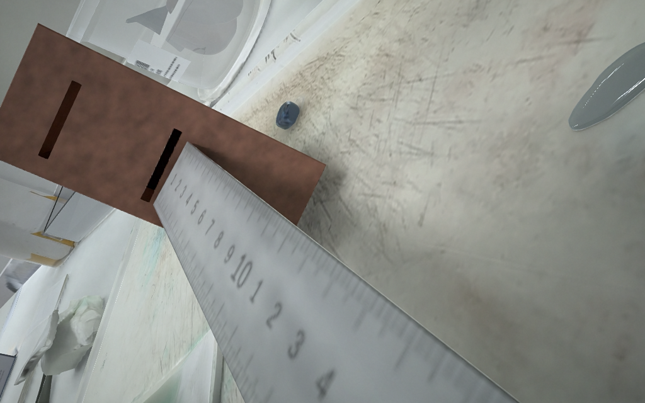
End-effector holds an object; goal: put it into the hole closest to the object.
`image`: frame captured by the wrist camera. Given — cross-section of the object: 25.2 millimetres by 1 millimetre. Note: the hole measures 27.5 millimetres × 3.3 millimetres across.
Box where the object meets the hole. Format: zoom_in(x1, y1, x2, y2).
zoom_in(80, 120, 260, 300)
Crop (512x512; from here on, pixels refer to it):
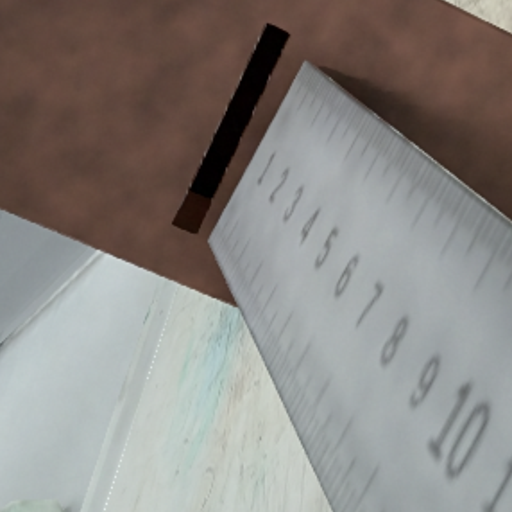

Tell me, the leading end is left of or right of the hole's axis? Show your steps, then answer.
Leading end at (259,152), hole at (230,129)
Gap along the axis ≈ 1.7 mm
Pushed straight in, it lands at (260,150)
Its miss has a component of 28.0 px right
Scale that way ≈ 8.42 px/mm
Offset = 28.0 / 8.42 = 3.3 mm
=> right

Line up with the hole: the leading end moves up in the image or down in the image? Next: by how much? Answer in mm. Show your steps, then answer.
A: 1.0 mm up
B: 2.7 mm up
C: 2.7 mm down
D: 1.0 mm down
Leading end at (259,152), hole at (230,129)
Gap along the axis ≈ 1.7 mm
Pushed straight in, it lands at (260,150)
Its miss has a component of 22.3 px down in the image
Scale that way ≈ 8.12 px/mm
Offset = 22.3 / 8.12 = 2.7 mm
=> B

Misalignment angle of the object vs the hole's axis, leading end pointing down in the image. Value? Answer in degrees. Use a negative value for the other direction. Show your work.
Leading end at (259,152)
50 mm back along its center line: (332,248)
If it were straight, that would be at (241,218)
The difference has a component of 35.6 px down in the image
At about 10.63 px/mm, that's 35.6 / 10.63 = 3.3 mm
Its back end leans asin(3.3 / 50) = 4° that way, so its leading end points up in the image
=> -4

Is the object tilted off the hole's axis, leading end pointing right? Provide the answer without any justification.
no

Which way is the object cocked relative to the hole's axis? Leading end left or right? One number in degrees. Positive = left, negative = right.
+9

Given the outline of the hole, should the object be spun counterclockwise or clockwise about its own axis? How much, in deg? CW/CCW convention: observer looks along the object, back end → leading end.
counterclockwise, 3 degrees
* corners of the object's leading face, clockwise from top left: (304,60), (311,64), (215,243), (207,240)
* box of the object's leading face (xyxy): [207, 60, 311, 243]
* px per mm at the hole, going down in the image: 8.2
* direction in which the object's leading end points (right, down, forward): [-0.38, -0.23, 0.90]
